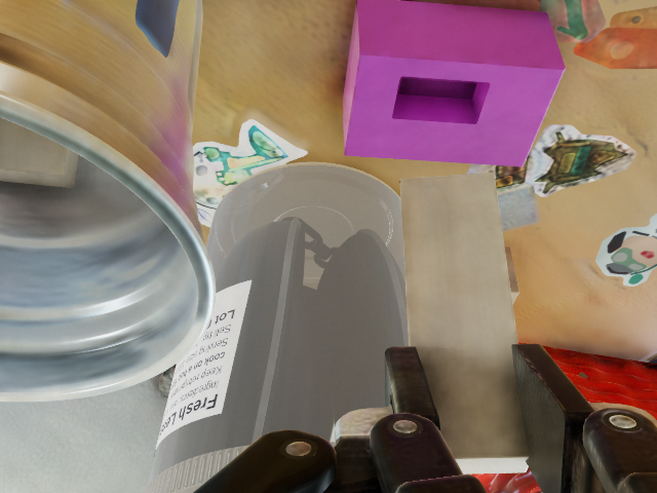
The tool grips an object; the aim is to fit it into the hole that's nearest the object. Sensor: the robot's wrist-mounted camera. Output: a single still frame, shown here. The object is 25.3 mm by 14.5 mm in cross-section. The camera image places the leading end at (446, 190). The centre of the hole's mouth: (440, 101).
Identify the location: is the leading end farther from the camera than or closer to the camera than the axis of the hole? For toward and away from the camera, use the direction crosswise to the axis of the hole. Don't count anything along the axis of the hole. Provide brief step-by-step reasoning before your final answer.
Leading end at (446, 190), hole at (440, 101)
Gap along the axis ≈ 35.3 mm
Pushed straight in, it lands at (434, 106)
Its miss has a component of 3.8 px farther from the camera
Scale that way ≈ 2.49 px/mm
Offset = 3.8 / 2.49 = 1.5 mm
So: farther
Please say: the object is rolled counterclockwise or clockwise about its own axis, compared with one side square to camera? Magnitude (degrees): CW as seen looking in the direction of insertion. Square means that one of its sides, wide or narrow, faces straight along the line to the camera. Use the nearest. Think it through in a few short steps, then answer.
Across its leading end, its midline runs from (400, 193) to (492, 187)
Square to the camera, that would run from (400, 194) to (492, 185)
So it's rolled about 4° clockwise
So: clockwise, 4°
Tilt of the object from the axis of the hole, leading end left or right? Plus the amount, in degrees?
right, 2°
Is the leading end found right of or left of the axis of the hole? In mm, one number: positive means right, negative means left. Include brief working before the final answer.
Leading end at (446, 190), hole at (440, 101)
Gap along the axis ≈ 35.3 mm
Pushed straight in, it lands at (434, 106)
Its miss has a component of 6.6 px left
Scale that way ≈ 3.3 px/mm
Offset = 6.6 / 3.3 = 2.0 mm
So: -2.0
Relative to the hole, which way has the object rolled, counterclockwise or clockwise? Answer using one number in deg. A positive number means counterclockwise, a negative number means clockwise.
12
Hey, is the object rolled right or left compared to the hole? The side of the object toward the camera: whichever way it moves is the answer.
left
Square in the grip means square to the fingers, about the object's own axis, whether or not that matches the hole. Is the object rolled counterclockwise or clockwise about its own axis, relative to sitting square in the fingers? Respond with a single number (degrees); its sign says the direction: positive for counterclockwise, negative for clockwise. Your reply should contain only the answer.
7
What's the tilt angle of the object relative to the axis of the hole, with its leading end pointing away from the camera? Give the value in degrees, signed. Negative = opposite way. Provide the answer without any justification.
-7
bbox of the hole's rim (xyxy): [391, 76, 490, 124]
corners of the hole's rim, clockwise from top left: (400, 76), (490, 82), (476, 124), (391, 118)
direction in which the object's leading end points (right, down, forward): [0.01, -0.86, 0.52]
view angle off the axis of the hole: 41°
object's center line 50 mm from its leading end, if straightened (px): (468, 346)
